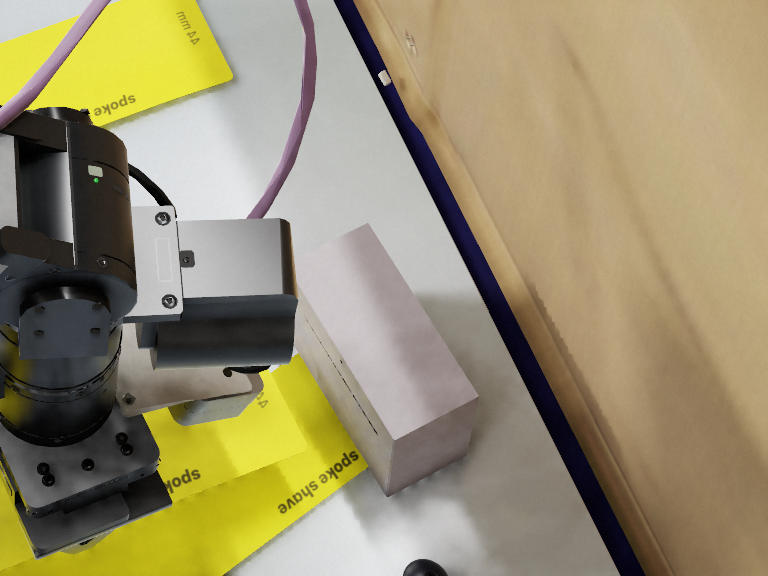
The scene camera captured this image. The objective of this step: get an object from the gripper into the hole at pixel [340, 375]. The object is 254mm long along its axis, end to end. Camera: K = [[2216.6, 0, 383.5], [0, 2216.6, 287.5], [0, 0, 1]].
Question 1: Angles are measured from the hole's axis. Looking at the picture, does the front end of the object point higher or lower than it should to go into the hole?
lower

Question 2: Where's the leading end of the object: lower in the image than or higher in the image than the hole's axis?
higher

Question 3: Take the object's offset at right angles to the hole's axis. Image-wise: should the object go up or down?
Down

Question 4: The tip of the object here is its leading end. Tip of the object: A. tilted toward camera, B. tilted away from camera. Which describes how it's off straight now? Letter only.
B

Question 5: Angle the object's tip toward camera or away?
toward

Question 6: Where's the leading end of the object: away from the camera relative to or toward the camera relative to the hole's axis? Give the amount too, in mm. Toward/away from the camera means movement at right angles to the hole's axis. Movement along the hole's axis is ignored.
Unclear from this view: somewhere between 7 mm away and 17 mm away. I'd look again from closer, or from another side.
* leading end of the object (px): (278, 388)
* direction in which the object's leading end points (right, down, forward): [0.88, -0.33, 0.34]
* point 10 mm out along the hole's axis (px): (323, 383)
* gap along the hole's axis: 29 mm
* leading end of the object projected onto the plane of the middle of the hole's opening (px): (327, 363)
